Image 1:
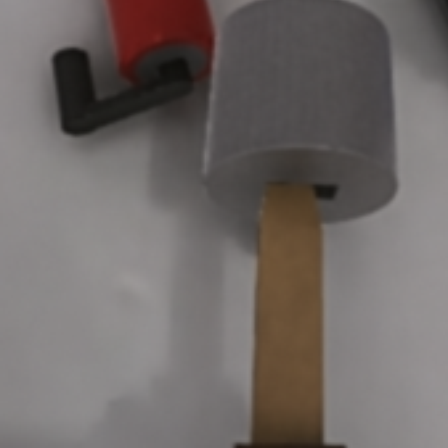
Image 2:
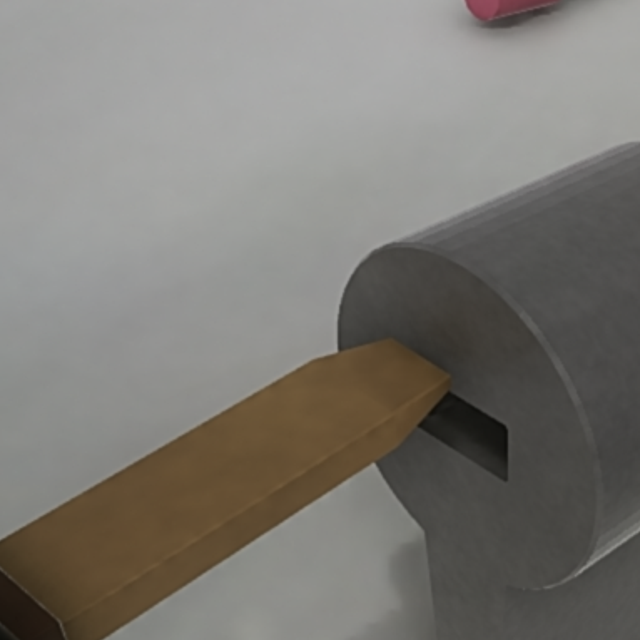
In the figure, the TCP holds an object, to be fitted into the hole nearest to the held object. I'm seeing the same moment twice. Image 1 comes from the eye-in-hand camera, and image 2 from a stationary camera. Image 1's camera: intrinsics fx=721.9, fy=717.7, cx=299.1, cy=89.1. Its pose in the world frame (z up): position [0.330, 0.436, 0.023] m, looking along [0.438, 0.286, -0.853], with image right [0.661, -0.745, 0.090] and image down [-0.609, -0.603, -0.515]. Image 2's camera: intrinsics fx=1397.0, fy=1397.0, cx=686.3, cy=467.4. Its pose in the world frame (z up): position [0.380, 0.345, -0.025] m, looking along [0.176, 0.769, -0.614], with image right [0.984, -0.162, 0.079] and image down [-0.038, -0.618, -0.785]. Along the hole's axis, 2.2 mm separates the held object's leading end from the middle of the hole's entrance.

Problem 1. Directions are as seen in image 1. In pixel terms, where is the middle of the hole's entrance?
(300, 191)
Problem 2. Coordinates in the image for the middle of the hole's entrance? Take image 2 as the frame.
(458, 425)
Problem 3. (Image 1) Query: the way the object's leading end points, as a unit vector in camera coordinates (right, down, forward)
[0.01, -0.90, 0.45]
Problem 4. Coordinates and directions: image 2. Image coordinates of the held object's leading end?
(422, 361)
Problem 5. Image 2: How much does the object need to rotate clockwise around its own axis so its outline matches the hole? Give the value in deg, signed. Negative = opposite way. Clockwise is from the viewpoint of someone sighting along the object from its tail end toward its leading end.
-3
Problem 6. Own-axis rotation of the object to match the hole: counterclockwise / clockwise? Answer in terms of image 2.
Counterclockwise
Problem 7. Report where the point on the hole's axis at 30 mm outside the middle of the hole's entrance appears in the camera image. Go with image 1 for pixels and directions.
(299, 341)
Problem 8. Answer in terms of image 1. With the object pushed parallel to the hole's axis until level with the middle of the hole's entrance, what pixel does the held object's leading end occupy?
(290, 174)
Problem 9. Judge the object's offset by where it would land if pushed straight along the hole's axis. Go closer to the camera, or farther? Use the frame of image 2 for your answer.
Farther.
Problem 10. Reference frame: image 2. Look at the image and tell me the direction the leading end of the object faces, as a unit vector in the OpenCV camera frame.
[0.63, -0.50, 0.59]
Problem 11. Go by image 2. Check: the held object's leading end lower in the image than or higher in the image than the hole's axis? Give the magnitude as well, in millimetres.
Higher, 8 mm
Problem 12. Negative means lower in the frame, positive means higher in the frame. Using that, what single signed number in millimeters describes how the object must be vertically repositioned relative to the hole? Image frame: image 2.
-8 mm
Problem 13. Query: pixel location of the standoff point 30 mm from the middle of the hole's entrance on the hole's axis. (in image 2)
(216, 560)
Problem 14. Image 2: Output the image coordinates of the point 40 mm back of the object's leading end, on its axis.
(73, 575)
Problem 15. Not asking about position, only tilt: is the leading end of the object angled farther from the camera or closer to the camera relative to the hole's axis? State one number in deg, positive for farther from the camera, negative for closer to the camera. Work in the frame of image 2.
-3
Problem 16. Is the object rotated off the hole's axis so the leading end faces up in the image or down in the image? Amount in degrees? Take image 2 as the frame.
Up, 4 degrees
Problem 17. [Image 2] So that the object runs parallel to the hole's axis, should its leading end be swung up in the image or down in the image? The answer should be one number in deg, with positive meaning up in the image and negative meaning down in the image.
-4
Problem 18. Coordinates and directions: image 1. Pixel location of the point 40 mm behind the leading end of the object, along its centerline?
(287, 408)
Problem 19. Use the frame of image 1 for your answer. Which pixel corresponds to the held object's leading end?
(289, 185)
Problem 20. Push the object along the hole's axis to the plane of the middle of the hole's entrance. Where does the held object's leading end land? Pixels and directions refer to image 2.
(438, 353)
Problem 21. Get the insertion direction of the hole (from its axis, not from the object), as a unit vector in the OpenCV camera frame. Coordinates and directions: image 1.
[0.01, -0.86, 0.52]
